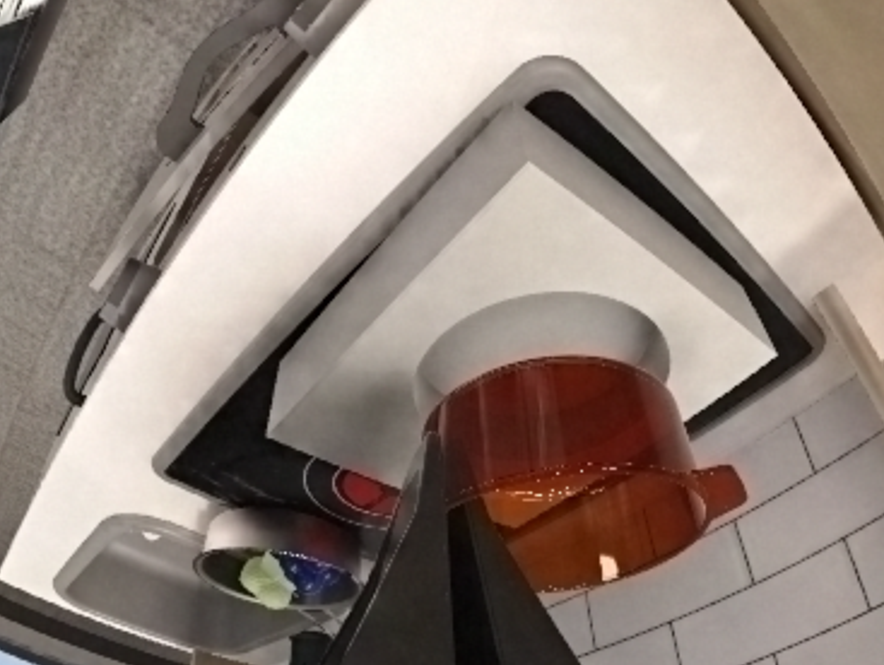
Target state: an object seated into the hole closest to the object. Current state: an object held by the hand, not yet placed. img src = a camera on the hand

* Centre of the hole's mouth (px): (544, 389)
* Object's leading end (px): (550, 432)
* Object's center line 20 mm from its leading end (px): (557, 488)
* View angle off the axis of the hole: 51.2 degrees
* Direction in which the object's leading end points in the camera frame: [-0.03, -0.68, 0.73]
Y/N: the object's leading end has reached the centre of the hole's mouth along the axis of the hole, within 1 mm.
No
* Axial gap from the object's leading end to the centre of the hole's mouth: 12.4 mm
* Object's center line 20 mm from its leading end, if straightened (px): (559, 486)
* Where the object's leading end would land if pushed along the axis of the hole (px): (545, 401)
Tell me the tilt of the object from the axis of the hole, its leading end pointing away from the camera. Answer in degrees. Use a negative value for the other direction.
-2.3
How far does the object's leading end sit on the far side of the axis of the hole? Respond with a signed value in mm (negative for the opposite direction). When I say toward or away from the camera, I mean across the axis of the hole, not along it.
6.5
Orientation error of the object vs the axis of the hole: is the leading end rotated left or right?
Right
